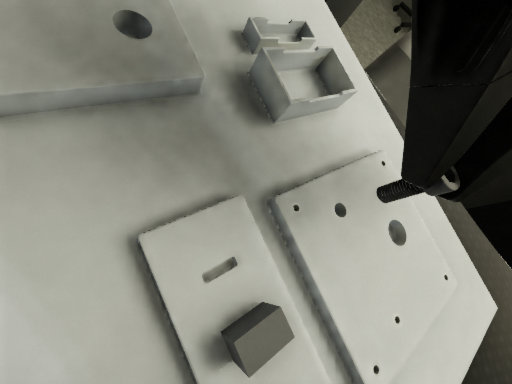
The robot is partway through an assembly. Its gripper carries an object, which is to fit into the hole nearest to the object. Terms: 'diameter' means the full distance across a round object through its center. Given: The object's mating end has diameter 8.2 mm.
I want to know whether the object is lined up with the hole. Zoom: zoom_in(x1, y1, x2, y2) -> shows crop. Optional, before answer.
zoom_in(310, 150, 430, 270)
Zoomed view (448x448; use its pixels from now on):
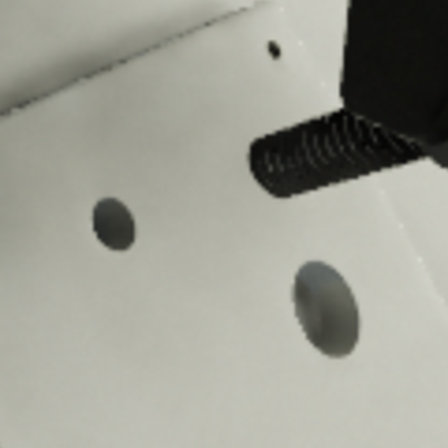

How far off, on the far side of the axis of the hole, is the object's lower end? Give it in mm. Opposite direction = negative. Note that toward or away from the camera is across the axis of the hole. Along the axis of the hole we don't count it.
-4.2
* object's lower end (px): (270, 168)
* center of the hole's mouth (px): (114, 224)
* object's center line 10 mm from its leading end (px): (345, 144)
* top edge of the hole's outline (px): (104, 197)
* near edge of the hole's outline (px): (95, 230)
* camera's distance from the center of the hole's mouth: 14.7 cm
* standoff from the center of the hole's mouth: 31.5 mm
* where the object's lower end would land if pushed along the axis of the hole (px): (94, 224)
